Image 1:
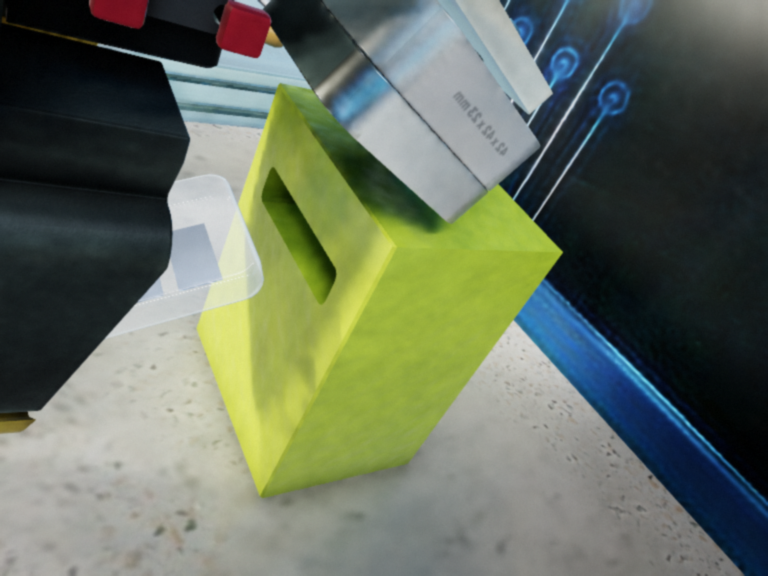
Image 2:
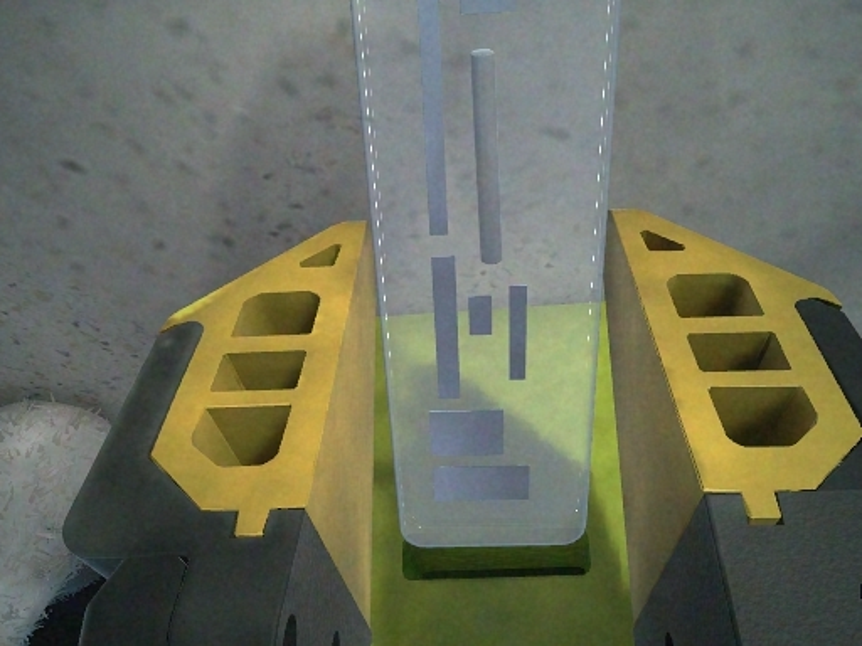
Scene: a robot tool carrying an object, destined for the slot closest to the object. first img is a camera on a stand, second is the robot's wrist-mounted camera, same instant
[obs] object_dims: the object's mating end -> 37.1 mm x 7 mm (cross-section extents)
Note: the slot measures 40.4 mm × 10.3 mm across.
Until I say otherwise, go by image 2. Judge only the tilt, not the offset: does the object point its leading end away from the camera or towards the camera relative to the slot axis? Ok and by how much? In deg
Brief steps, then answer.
Leading end at (492, 536)
50 mm back along its center line: (488, 332)
If it were straight, that would be at (469, 430)
The difference has a component of 105.2 px away from the camera
At about 5.33 px/mm, that's 105.2 / 5.33 = 19.7 mm
Its rear end leans asin(19.7 / 50) = 23° that way, so its leading end points towards the camera
=> towards, 23 deg
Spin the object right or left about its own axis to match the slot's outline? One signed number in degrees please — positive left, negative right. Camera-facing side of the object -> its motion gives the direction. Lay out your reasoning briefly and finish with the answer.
Across its leading end, its midline runs from (409, 538) to (576, 534)
Matched to the slot, that would run from (410, 536) to (576, 536)
So it's rolled about 1° right
=> 1
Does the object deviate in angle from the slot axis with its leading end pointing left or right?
left
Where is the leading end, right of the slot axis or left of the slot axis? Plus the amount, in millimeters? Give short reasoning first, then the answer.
Leading end at (492, 536), slot at (494, 553)
Gap along the axis ≈ 12.2 mm
Pushed straight in, it lands at (496, 555)
Its miss has a component of 1.6 px right
Scale that way ≈ 4.64 px/mm
Offset = 1.6 / 4.64 = 0.3 mm
=> right, 0.3 mm
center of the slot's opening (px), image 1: (295, 231)
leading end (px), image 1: (245, 227)
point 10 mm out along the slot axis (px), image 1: (255, 230)
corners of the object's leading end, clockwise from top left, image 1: (225, 171), (264, 266), (268, 290), (230, 195)
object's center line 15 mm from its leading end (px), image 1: (176, 244)
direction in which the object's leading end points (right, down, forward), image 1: [0.92, -0.27, 0.28]
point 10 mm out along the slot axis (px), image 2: (491, 538)
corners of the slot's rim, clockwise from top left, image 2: (402, 534), (587, 527), (591, 574), (401, 580)
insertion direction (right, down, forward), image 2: [0.13, 0.53, 0.84]
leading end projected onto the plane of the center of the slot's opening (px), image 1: (295, 229)
